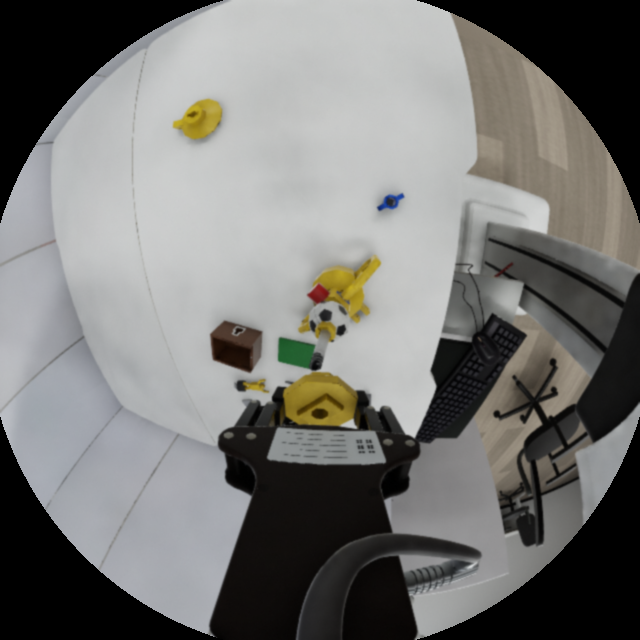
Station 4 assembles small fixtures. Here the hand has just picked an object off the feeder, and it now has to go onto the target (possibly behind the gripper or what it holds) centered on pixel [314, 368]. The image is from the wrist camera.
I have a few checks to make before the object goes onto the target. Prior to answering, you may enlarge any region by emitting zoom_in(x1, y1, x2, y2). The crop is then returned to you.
zoom_in(260, 330, 360, 430)
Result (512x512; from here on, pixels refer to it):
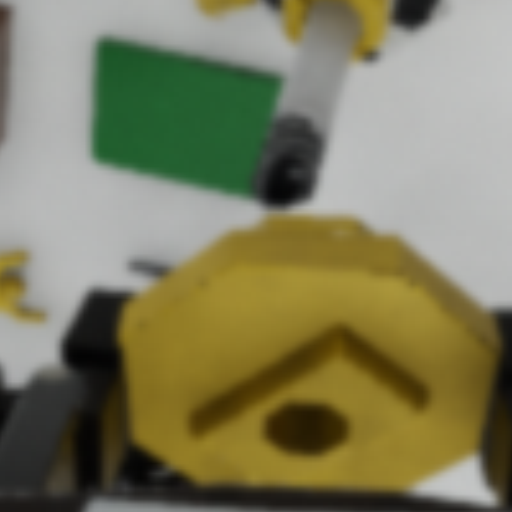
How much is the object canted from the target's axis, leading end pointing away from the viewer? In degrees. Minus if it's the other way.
2
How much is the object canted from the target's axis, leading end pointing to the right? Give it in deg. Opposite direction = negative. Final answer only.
-9
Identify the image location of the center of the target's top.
(279, 197)
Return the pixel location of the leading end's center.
(309, 287)
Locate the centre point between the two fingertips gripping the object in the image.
(307, 366)
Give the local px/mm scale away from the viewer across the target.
4.9
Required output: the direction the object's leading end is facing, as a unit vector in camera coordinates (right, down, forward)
[0.02, -0.46, 0.89]
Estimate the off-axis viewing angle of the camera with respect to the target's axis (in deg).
41
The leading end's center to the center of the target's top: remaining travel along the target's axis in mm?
16.7 mm
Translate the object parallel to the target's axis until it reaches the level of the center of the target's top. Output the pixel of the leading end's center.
(328, 214)
